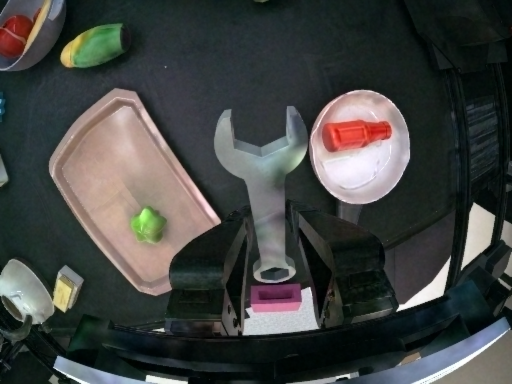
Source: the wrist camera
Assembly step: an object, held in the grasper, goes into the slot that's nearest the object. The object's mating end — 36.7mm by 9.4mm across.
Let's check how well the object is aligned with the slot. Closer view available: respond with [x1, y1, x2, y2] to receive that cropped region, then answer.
[230, 180, 380, 330]
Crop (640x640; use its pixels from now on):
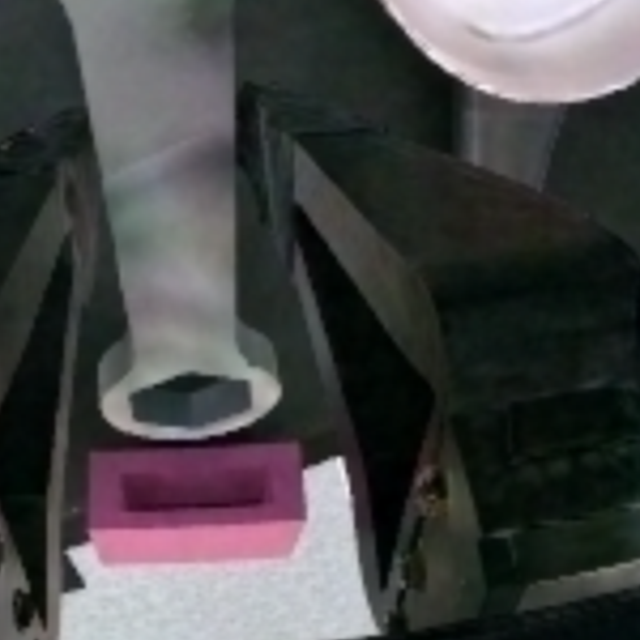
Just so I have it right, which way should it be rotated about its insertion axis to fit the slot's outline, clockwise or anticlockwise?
Clockwise
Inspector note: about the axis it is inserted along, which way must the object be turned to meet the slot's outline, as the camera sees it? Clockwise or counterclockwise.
clockwise
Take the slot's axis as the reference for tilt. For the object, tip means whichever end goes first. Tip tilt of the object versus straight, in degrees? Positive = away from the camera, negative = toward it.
-4°
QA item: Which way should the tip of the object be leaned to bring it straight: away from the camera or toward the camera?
The tip should be leaned 4° away from the camera.
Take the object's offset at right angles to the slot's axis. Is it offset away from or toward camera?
Away
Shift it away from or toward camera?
Toward
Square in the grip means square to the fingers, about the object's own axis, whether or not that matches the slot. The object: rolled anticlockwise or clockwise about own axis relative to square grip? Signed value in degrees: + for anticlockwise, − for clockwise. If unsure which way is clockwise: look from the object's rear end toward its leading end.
1
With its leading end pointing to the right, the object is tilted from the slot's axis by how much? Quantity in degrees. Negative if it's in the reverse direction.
2
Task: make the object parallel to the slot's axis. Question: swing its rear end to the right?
Yes
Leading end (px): (192, 419)
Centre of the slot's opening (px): (196, 489)
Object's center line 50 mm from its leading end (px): (183, 305)
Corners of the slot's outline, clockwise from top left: (119, 472), (271, 465), (274, 504), (119, 511)
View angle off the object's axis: 24°
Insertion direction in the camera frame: [0.07, 0.66, 0.75]
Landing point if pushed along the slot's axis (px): (192, 456)
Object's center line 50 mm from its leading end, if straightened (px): (193, 324)
